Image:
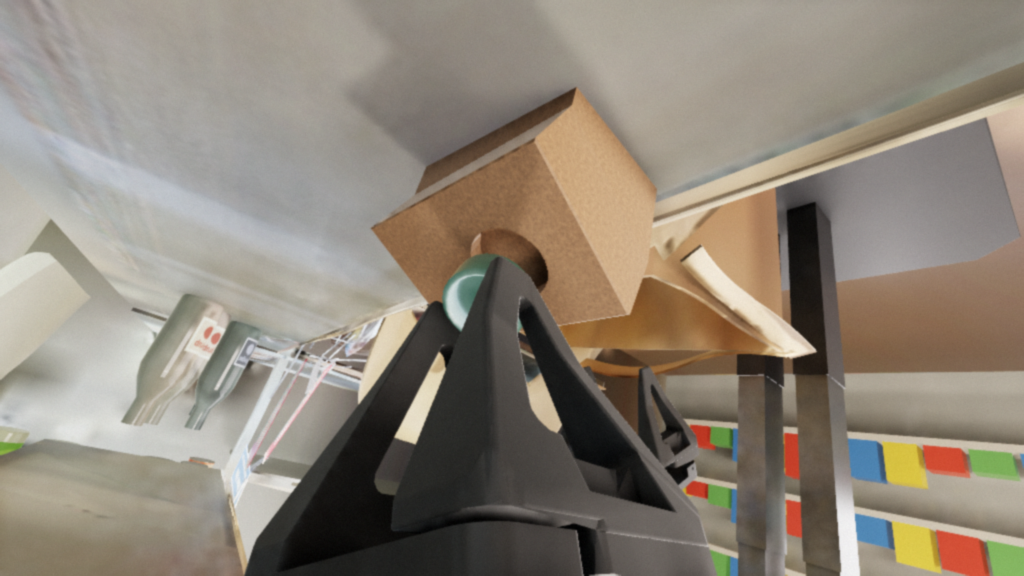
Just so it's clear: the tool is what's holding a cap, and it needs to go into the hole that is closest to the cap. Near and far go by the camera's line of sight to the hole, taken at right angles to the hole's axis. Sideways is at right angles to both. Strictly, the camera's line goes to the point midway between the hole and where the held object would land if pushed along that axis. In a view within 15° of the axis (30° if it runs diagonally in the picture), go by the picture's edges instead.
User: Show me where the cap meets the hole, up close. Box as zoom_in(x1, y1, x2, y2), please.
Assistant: zoom_in(450, 180, 620, 350)
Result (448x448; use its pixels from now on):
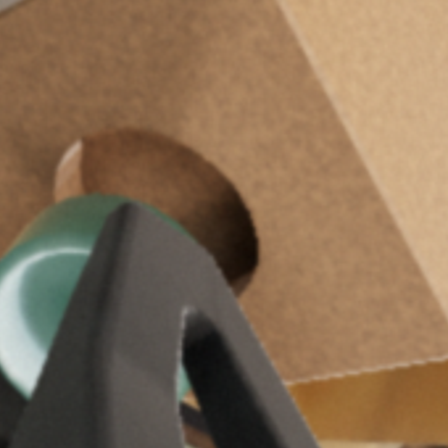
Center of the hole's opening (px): x=152, y=226
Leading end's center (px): x=112, y=291
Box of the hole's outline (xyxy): [54, 127, 257, 314]
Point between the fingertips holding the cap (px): x=73, y=288
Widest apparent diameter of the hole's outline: 226 px
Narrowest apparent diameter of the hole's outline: 159 px
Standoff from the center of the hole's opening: 0.9 cm
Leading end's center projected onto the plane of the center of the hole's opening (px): x=143, y=252
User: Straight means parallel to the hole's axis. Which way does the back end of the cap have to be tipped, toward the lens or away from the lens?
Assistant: Away from the lens
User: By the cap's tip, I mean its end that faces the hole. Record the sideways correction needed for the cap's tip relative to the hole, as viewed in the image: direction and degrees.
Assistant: Right, 4°
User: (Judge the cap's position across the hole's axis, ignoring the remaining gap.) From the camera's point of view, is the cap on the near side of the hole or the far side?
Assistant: The far side.
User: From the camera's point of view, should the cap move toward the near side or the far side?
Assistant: Toward the near side.
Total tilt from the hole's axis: 16 degrees
